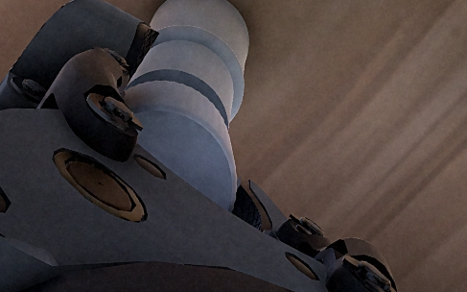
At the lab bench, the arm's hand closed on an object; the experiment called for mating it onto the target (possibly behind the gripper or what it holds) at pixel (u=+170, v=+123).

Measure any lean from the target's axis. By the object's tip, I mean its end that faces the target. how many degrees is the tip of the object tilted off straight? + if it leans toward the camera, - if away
-12.7°
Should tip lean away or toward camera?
toward
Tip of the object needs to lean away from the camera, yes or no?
No
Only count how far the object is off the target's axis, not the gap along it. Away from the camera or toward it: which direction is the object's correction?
Toward the camera.
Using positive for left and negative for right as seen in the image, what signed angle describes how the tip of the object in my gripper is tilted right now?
3.9°
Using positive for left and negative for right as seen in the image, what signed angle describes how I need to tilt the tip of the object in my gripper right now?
-3.9°
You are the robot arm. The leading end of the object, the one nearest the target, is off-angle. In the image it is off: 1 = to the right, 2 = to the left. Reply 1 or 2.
2
